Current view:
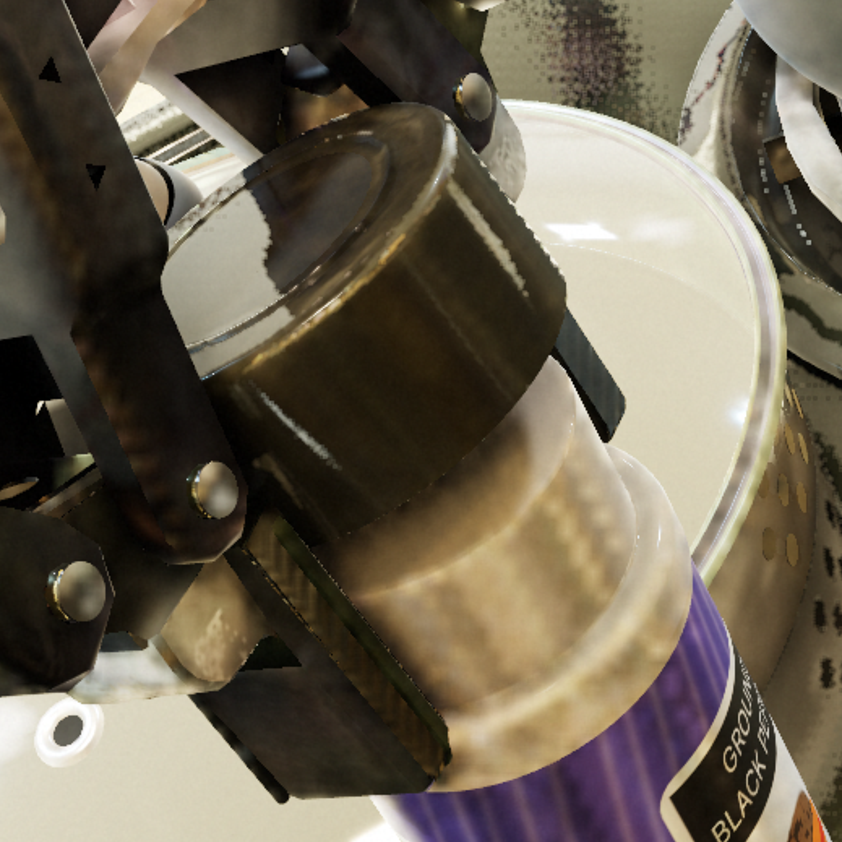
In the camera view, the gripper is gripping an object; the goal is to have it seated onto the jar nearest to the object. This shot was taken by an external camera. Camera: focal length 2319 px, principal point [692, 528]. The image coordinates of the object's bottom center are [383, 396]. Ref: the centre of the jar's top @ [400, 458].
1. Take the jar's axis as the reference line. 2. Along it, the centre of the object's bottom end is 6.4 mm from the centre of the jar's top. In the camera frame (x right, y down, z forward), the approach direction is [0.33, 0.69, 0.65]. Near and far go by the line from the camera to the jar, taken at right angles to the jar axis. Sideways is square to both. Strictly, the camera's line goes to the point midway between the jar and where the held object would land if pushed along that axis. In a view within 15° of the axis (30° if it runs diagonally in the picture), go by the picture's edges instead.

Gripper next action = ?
Tilt the object's back end 8.4° right and 8.8° toward the camera, pivoting on its bottom. Shift the object 1.6 mm left and 2.0 mm toward the camera. Then push it straight on.
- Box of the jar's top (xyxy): [233, 333, 574, 597]
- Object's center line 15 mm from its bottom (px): [295, 287]
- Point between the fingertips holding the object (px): [477, 610]
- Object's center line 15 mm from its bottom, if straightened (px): [319, 284]
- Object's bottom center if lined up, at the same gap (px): [375, 414]
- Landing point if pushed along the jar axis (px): [409, 441]
